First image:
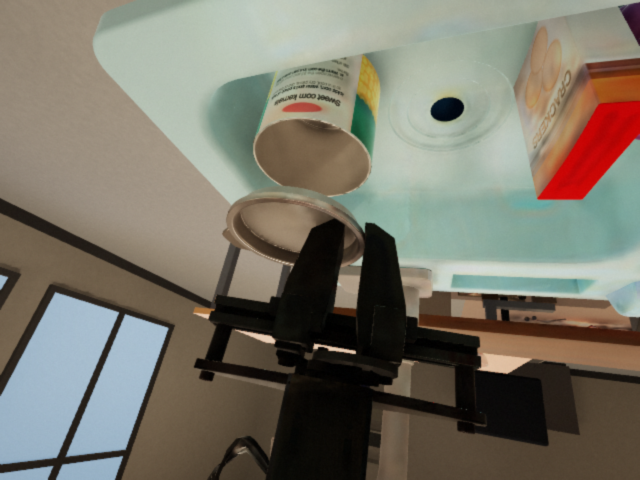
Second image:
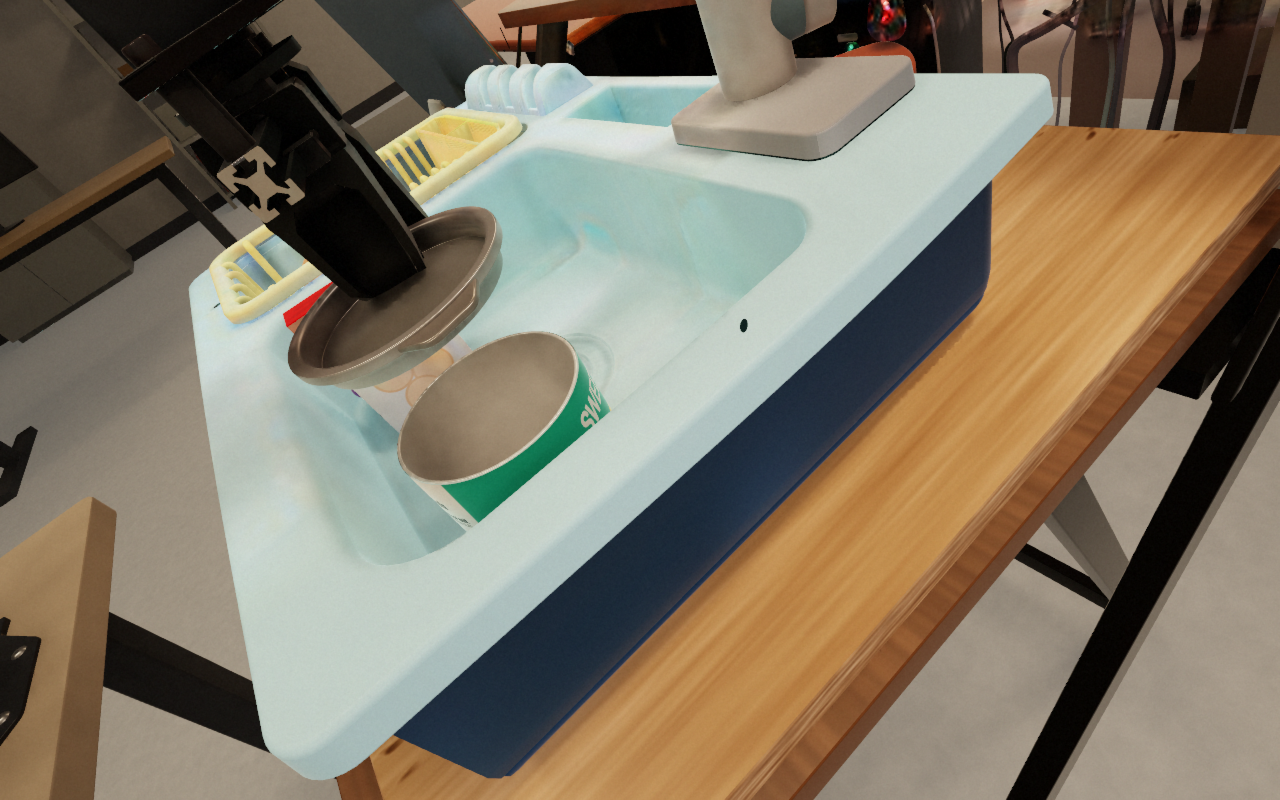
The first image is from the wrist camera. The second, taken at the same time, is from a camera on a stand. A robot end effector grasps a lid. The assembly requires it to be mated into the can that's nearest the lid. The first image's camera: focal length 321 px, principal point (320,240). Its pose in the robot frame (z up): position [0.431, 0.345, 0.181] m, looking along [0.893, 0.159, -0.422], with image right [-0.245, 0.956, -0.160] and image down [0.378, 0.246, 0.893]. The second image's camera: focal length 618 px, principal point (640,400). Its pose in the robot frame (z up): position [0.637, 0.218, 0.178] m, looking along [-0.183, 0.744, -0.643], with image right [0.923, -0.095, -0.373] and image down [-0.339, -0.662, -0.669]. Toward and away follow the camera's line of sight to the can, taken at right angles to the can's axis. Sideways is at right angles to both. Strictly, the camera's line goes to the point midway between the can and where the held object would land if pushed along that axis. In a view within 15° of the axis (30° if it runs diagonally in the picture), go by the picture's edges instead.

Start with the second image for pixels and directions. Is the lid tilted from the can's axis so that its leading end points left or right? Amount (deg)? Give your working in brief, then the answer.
Leading end at (413,309)
10 mm back along its center line: (387,280)
If it were straight, that would be at (388,278)
The difference has a component of 2.5 px left
At about 4.13 px/mm, that's 2.5 / 4.13 = 0.6 mm
Its tail end leans asin(0.6 / 10) = 3° that way, so its leading end points right
Final answer: right, 3 degrees
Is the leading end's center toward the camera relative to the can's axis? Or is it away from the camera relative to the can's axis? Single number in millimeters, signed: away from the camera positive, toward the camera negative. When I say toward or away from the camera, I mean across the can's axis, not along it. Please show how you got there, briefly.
The second image: leading end at (413,309), can at (485,399)
The first image: leading end at (299,223), can at (311,163)
Let g be the gap along the axis, d the offset away from the second image's camera, and s the offset to the right in the second image
s ≈ 0.0 mm
In the second image it looks 29.5 mm out along the axis: 0.85 g + 0.53 d = 29.5
In the first image it looks 0.3 mm across the axis (right is positive): 0.92 d + 0.39 s = 0.3
Solving: g = 34.5 mm, d = 0.3 mm
Final answer: +0.3
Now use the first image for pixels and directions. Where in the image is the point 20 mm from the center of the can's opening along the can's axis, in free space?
(304,196)
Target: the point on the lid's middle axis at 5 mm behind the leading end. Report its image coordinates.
(297,232)
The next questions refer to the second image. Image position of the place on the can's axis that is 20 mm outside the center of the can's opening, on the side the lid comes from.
(446,350)
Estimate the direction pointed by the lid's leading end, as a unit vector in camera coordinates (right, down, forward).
[0.42, 0.63, 0.65]
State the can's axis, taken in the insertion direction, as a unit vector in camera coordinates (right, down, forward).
[0.37, 0.67, 0.64]
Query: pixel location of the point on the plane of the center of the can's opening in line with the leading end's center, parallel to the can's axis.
(485,399)
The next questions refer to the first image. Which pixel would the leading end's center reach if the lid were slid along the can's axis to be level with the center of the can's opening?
(312,163)
